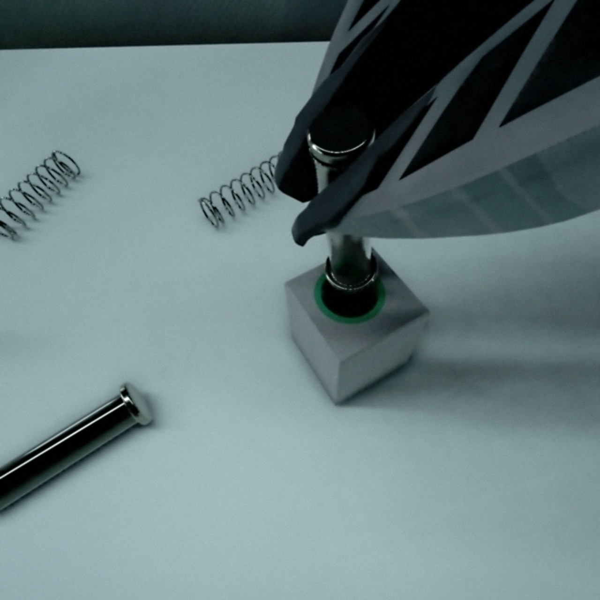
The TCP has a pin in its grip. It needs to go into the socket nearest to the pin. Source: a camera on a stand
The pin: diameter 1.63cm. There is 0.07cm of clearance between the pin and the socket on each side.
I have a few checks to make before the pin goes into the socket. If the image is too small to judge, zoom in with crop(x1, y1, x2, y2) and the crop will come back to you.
crop(110, 40, 480, 410)
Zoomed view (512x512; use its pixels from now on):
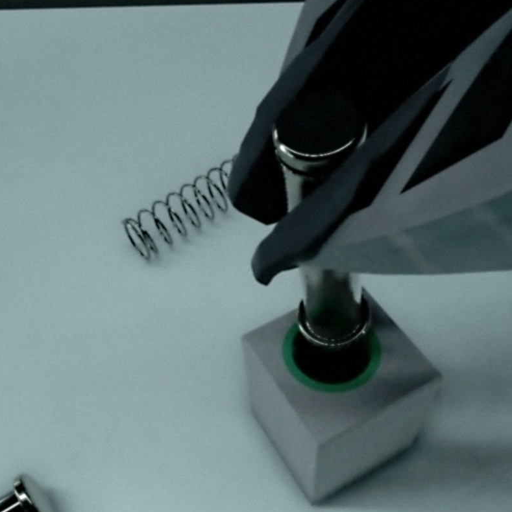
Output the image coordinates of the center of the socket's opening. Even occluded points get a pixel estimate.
(331, 349)
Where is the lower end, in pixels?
(333, 319)
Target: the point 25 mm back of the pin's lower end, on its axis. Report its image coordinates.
(329, 261)
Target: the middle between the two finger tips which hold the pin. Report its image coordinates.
(280, 233)
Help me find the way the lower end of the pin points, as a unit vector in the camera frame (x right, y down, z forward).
[0.15, 0.35, 0.92]
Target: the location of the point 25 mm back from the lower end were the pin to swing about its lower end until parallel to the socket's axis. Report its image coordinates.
(342, 239)
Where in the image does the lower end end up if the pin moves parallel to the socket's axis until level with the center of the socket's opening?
(332, 325)
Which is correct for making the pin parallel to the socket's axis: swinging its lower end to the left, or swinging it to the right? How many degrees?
4° left
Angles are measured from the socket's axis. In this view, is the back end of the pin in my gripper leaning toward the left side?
Yes
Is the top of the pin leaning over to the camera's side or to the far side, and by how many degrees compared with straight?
To the camera's side, 12 degrees.
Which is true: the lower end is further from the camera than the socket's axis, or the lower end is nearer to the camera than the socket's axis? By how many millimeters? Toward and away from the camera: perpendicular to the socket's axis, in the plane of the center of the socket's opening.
6.5 mm further
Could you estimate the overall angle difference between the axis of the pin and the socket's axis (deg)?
13
